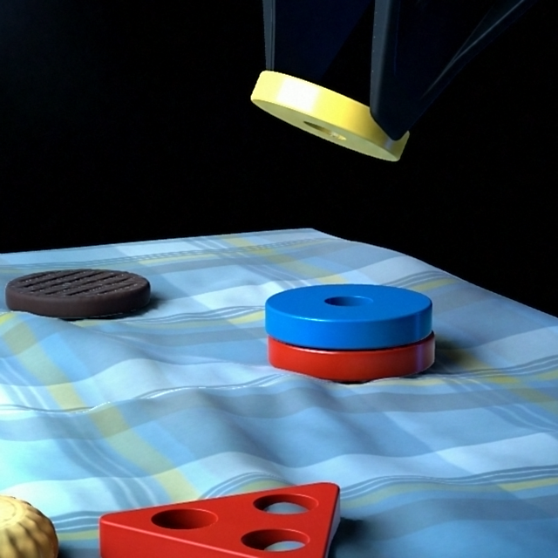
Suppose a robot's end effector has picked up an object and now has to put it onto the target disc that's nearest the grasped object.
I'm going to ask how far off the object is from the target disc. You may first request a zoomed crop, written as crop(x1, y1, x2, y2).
crop(150, 80, 480, 410)
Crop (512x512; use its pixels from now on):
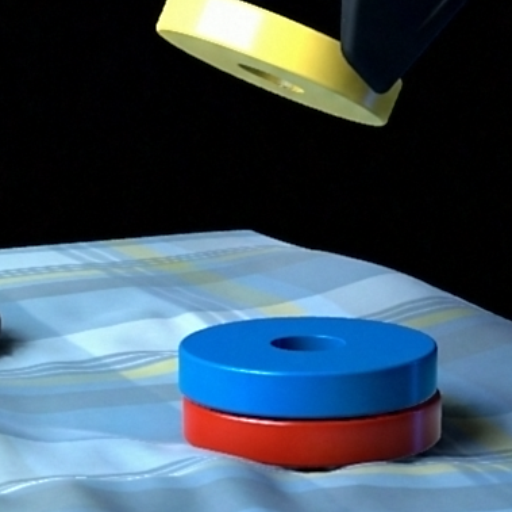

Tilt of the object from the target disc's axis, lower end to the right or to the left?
left

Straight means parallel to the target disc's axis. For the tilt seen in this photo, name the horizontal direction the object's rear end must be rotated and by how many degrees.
Left, 23°

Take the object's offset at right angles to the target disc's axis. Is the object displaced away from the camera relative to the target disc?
Yes

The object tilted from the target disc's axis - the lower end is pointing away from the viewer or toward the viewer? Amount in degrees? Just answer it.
toward, 14°
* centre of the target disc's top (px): [307, 342]
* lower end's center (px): [270, 78]
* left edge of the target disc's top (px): [177, 342]
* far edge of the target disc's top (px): [307, 315]
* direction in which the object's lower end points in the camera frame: [-0.38, 0.92, -0.03]
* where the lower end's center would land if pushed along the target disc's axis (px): [270, 304]
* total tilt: 27°
